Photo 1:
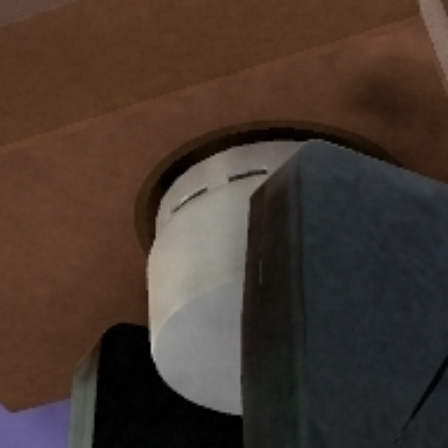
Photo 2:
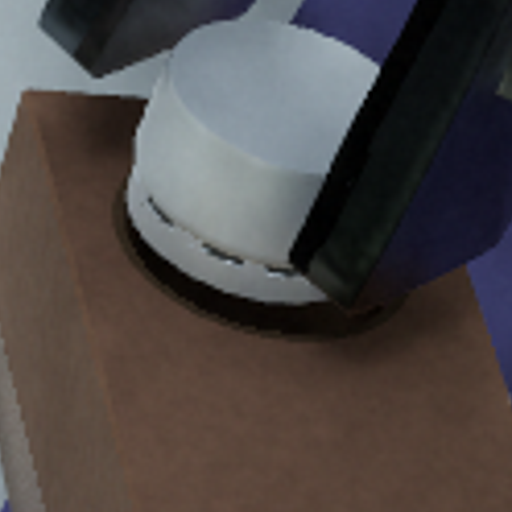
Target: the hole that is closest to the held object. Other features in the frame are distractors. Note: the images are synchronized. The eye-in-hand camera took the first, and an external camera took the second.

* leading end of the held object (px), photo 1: [276, 220]
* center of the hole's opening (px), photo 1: [278, 222]
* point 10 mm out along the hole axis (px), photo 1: [280, 313]
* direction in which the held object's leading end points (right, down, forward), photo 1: [-0.09, -0.74, 0.66]
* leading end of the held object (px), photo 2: [247, 225]
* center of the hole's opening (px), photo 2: [263, 241]
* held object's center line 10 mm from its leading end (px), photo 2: [282, 128]
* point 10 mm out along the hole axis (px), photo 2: [293, 146]
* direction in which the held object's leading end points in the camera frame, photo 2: [-0.26, 0.79, 0.55]
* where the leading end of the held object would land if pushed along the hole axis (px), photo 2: [243, 236]
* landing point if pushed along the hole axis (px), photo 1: [275, 210]

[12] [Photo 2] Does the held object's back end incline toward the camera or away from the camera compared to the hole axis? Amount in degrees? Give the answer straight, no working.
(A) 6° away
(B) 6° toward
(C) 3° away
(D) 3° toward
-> C

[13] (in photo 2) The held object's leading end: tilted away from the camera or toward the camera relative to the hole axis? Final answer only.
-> toward

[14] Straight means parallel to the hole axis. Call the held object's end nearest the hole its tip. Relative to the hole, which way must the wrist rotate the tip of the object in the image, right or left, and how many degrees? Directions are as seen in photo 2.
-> Right, 2 degrees

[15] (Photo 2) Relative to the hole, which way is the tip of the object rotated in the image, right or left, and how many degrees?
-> Left, 2 degrees

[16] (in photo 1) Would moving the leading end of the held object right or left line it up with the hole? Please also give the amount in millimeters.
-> 0 mm
